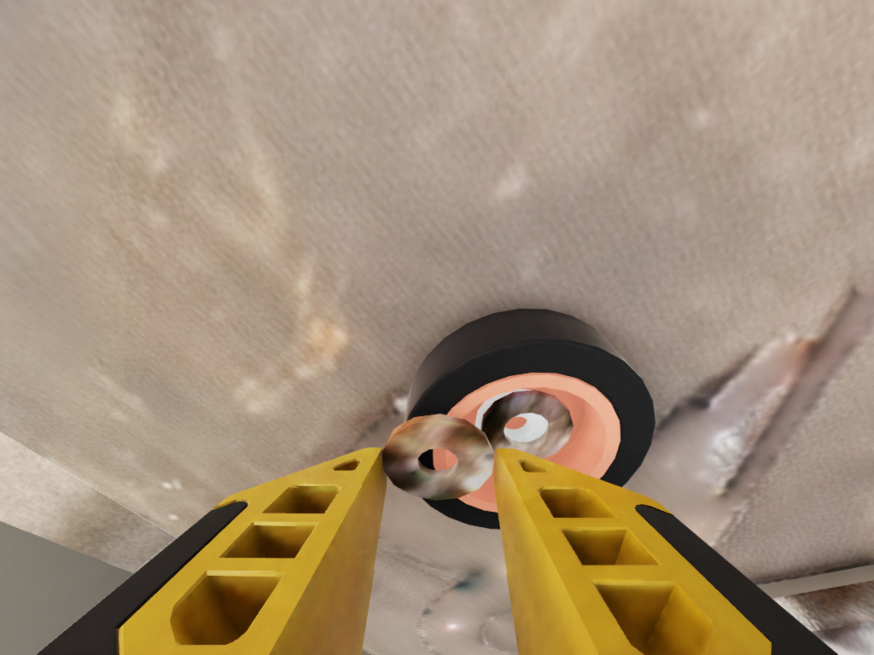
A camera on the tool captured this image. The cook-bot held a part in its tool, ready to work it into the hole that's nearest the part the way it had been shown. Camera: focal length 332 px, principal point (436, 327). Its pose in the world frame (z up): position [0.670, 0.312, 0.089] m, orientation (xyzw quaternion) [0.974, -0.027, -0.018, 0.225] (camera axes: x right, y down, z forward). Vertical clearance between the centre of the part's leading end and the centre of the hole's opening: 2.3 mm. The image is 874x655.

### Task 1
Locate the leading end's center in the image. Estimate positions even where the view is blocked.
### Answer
(437, 456)
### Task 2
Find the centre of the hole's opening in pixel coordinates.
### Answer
(524, 452)
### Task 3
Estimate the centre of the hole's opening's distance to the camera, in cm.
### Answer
10.2 cm
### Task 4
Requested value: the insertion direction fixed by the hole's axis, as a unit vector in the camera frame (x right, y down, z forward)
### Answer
[0.02, -0.44, 0.90]
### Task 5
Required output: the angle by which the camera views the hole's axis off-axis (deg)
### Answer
48
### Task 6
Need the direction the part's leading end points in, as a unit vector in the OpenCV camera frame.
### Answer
[0.01, -0.44, 0.90]
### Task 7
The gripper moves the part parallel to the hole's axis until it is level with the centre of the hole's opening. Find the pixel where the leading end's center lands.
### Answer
(438, 449)
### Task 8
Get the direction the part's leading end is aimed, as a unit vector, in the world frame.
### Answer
[-0.01, 0.01, -1.00]
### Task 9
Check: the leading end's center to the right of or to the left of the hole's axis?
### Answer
Left
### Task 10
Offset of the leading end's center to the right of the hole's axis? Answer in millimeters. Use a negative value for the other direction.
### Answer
-23.6
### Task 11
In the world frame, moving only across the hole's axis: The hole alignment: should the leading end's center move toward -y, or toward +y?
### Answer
-y
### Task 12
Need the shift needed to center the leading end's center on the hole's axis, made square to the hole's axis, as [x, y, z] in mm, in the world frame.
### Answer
[23.9, -2.1, 0.0]
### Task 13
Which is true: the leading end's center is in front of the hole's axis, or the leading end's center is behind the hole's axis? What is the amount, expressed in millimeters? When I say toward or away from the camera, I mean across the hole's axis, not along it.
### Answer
4.2 mm in front
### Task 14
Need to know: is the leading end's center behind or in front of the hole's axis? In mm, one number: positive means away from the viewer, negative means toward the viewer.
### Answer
-4.2
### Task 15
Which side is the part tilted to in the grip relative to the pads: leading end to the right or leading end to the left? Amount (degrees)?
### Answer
Unclear from this view: probably between 4 degrees left and 24 degrees right. I'd look again from closer, or from another side.
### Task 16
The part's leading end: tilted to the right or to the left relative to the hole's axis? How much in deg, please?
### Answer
1 degree left
